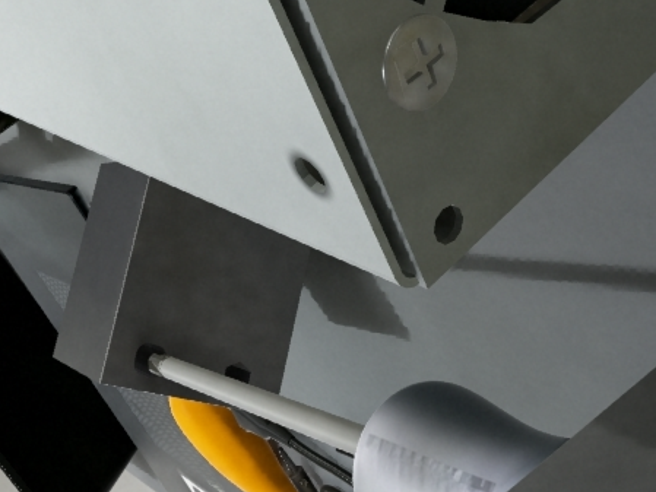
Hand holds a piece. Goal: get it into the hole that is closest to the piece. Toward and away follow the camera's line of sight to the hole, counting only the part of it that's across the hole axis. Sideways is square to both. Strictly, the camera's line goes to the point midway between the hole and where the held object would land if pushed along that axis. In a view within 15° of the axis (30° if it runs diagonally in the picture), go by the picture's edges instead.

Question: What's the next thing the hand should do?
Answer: It's lined up and straight, so push it straight in.

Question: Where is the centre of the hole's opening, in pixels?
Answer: (150, 360)

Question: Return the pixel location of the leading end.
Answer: (151, 360)

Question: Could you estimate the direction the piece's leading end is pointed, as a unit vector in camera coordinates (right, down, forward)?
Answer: [-0.42, 0.06, 0.91]

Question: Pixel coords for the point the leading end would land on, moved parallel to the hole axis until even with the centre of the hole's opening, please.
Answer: (149, 359)
